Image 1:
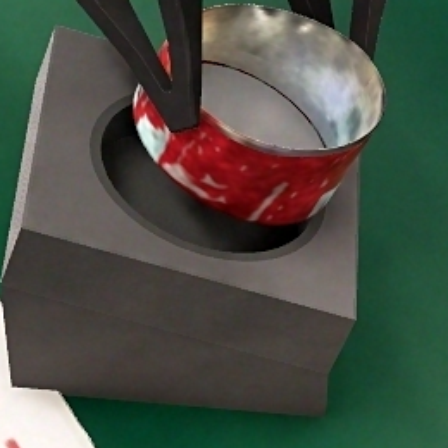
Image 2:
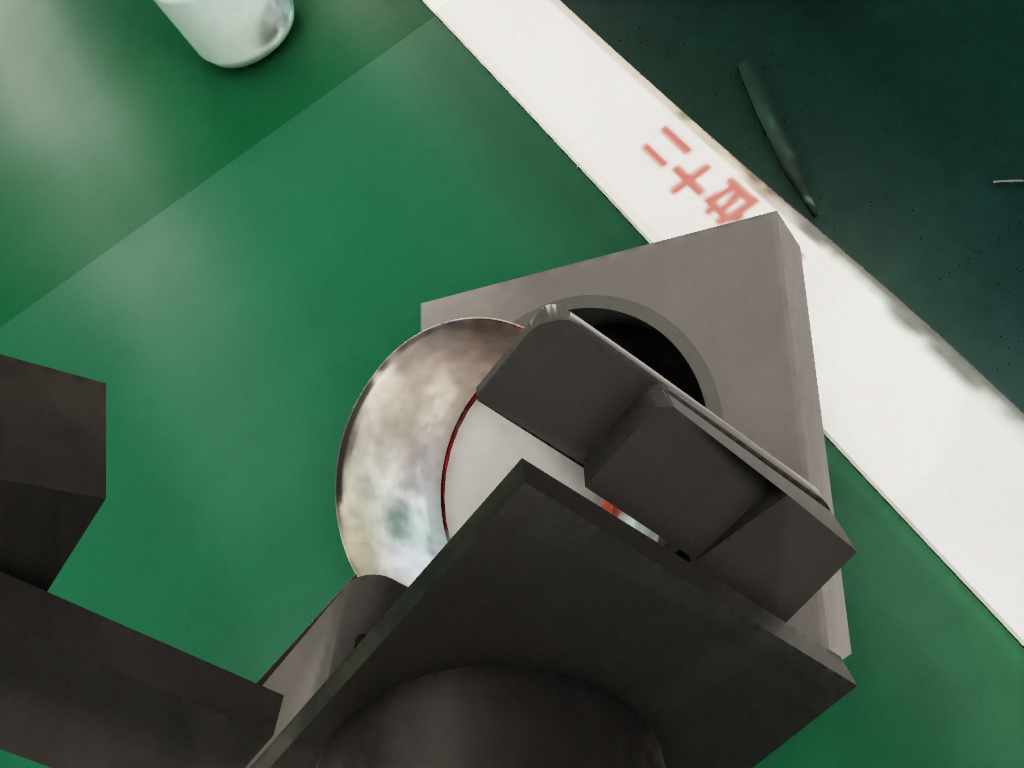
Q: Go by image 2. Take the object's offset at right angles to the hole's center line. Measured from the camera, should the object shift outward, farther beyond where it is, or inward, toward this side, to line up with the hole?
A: Inward

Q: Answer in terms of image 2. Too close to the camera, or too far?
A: Too far.

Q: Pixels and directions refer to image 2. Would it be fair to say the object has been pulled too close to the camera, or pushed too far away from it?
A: pushed

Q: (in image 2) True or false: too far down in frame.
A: True

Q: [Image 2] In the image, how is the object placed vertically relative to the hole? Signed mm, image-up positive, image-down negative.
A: -15 mm

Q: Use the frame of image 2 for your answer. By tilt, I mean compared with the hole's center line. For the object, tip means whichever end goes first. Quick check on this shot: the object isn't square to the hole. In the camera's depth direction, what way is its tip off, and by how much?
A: Toward the camera, 7°

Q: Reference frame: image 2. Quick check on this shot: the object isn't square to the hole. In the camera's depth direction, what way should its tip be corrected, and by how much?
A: Away from the camera, 7°
